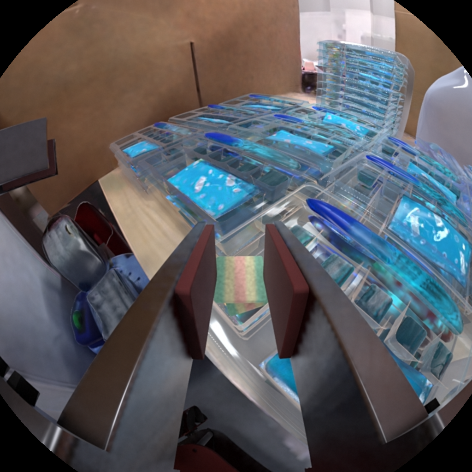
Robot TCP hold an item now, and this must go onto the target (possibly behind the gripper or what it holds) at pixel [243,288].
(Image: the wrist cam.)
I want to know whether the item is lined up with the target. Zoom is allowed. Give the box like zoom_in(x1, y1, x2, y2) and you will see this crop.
zoom_in(180, 230, 300, 350)
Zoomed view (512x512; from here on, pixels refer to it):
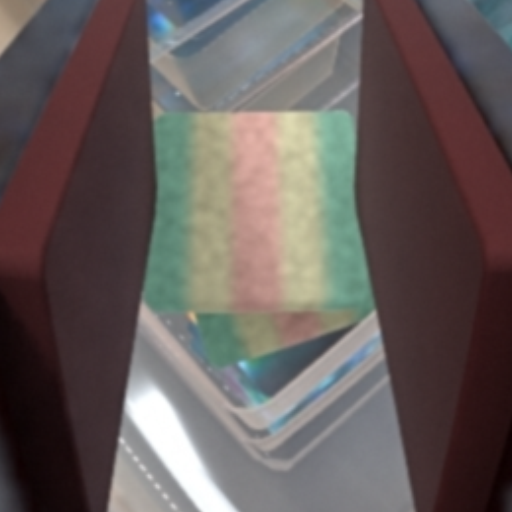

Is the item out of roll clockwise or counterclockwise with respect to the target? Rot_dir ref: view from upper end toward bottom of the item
Clockwise

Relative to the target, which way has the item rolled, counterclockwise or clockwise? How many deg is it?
17.1° clockwise

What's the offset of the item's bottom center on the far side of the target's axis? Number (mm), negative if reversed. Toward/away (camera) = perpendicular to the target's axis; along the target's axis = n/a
-1.6

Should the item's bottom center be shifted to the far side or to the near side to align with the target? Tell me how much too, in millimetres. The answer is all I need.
1.6 mm to the far side

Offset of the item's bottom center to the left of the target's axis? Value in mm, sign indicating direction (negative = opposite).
0.9

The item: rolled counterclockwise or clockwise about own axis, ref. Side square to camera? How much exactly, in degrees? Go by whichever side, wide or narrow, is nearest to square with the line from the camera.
2.0° counterclockwise

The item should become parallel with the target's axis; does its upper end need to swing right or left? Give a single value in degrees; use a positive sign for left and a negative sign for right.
5.4
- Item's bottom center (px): (255, 214)
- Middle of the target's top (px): (270, 251)
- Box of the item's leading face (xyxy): [145, 123, 368, 314]
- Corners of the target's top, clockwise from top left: (157, 200), (323, 146), (393, 302), (209, 366)
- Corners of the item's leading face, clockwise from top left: (156, 125), (350, 123), (368, 311), (145, 314)
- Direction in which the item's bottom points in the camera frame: [0.01, 0.66, 0.75]
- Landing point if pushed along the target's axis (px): (264, 265)
